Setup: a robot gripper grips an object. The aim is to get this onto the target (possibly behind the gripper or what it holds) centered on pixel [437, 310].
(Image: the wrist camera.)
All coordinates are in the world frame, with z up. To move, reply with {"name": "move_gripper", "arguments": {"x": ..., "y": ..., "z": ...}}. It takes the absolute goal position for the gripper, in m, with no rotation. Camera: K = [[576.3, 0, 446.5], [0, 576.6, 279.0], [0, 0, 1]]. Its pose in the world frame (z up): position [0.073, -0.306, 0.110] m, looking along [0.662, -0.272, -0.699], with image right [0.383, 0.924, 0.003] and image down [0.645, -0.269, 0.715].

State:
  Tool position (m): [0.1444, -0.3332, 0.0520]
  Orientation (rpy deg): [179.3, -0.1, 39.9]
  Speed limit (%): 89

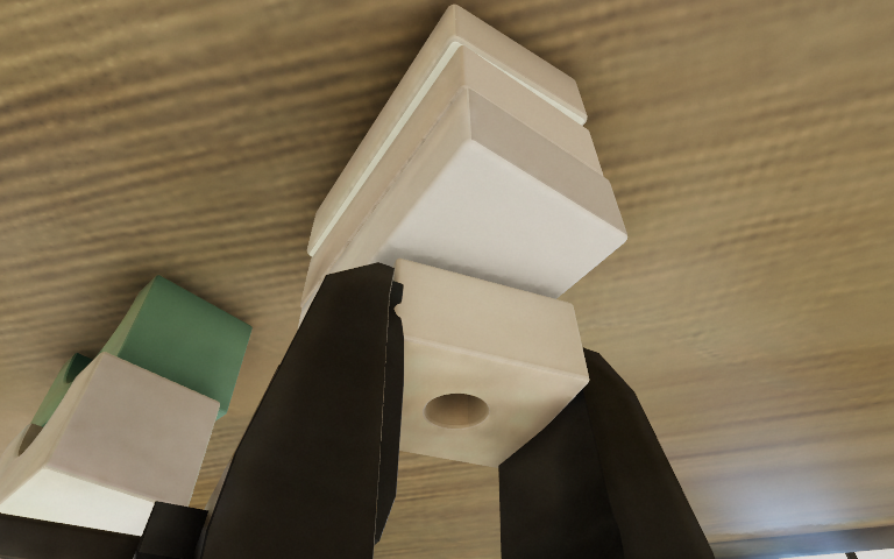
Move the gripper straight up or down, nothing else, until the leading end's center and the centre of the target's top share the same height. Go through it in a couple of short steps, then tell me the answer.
Now at [0.1444, -0.3332, 0.0520]
Move by [0.0000, 0.0000, -0.0023]
x: 0.1444 + 0.0000 = 0.1444
y: -0.3332 + 0.0000 = -0.3332
z: 0.0520 - 0.0023 = 0.0497
Answer: {"name": "move_gripper", "arguments": {"x": 0.1444, "y": -0.3332, "z": 0.0497}}
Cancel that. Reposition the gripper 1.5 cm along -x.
{"name": "move_gripper", "arguments": {"x": 0.1294, "y": -0.3332, "z": 0.0520}}
